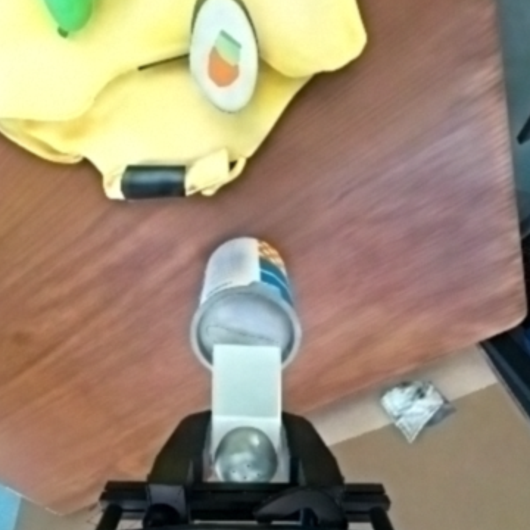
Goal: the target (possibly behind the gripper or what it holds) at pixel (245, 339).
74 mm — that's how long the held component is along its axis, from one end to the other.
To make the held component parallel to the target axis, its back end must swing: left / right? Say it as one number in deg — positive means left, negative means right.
0
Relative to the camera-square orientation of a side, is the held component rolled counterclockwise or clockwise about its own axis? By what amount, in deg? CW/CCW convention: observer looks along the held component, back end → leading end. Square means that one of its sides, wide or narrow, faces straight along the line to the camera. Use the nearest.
3° clockwise
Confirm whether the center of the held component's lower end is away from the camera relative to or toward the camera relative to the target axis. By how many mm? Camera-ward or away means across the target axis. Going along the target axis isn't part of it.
3 mm away
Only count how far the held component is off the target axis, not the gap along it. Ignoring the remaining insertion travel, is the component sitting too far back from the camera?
Yes.
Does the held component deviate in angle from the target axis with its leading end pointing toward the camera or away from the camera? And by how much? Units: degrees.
7° away
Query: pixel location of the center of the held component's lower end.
[245, 374]
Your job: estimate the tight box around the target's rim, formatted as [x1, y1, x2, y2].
[196, 294, 294, 377]
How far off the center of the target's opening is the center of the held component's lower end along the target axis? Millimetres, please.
29 mm
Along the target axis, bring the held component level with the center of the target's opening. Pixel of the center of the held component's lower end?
[246, 343]
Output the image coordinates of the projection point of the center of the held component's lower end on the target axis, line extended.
[245, 370]
